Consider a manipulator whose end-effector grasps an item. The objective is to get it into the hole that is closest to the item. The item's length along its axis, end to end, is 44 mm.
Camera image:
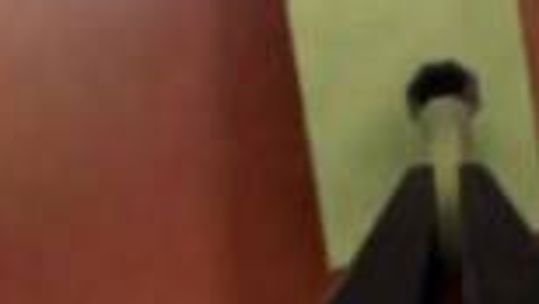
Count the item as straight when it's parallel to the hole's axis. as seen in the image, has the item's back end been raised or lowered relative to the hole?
it's been lowered.

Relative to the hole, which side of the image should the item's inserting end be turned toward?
Left

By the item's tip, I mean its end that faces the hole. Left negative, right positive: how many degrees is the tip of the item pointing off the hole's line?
4°

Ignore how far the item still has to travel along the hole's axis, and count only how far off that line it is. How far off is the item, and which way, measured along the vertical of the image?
3.0 mm toward the bottom
